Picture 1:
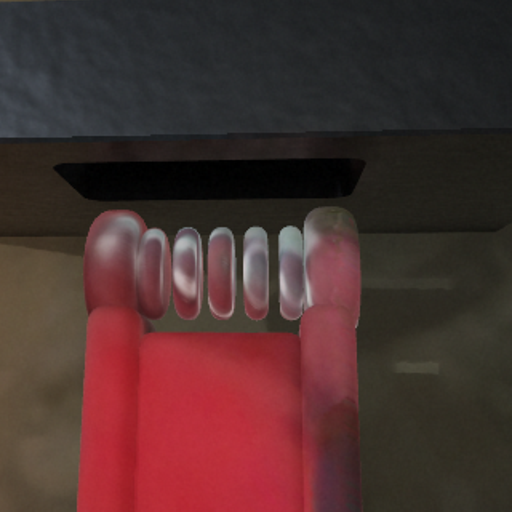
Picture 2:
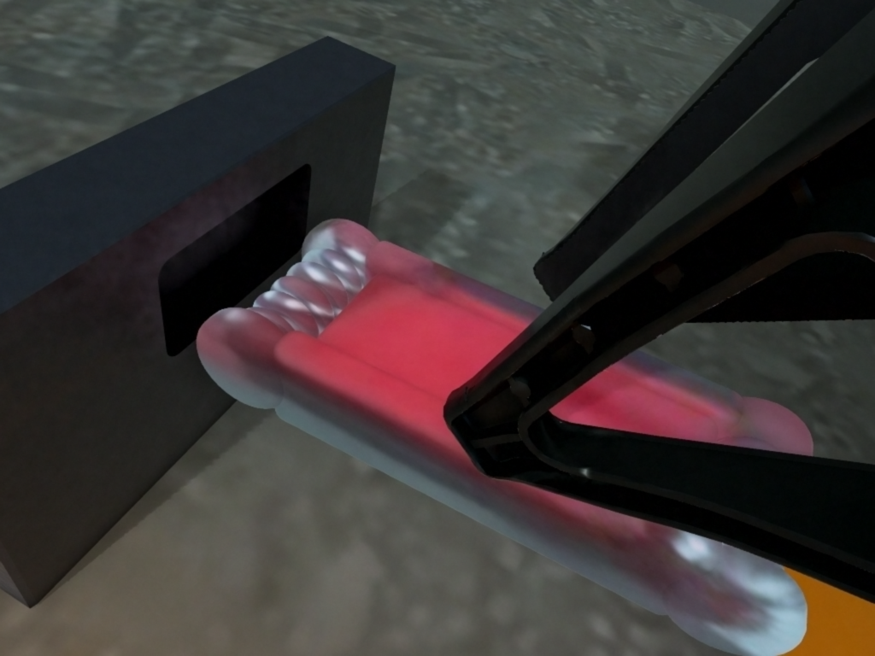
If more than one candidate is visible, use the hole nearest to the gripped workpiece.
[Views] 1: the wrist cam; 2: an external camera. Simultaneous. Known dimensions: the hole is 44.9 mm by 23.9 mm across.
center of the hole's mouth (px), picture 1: (211, 182)
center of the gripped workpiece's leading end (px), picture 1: (224, 210)
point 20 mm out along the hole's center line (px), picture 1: (211, 311)
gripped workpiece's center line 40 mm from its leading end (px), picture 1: (221, 465)
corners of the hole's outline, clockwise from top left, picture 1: (47, 163), (369, 157), (349, 197), (87, 201)
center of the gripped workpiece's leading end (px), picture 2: (259, 287)
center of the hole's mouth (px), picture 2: (244, 255)
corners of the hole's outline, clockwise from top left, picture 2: (156, 267), (312, 158), (304, 246), (168, 363)
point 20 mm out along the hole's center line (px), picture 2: (330, 299)
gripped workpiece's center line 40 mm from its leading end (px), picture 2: (429, 367)
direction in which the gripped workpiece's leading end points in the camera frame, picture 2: [-0.89, -0.40, 0.21]
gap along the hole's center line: 3 mm
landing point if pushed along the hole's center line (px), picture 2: (248, 281)
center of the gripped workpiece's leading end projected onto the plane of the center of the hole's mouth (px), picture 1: (224, 194)
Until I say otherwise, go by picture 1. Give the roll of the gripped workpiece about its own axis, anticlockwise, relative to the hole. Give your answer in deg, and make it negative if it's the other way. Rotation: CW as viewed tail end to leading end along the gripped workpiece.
1
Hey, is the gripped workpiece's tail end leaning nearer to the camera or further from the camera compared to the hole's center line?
nearer
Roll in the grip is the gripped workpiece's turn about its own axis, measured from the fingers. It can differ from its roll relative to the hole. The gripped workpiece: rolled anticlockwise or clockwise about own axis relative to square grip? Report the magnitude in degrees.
anticlockwise, 4°
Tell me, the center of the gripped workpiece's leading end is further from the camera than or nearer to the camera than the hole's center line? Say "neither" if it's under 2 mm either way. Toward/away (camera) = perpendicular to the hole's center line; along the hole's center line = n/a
further
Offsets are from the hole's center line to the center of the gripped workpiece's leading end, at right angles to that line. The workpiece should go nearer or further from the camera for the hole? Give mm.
Nearer, 8 mm.
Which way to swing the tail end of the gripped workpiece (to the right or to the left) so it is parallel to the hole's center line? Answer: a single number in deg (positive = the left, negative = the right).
0
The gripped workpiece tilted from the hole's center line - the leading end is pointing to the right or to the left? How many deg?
0°
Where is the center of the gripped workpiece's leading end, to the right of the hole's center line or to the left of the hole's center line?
right
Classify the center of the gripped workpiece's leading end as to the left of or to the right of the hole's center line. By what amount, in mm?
right, 2 mm
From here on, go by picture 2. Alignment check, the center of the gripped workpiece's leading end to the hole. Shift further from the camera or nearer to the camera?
nearer
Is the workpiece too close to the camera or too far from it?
Too far
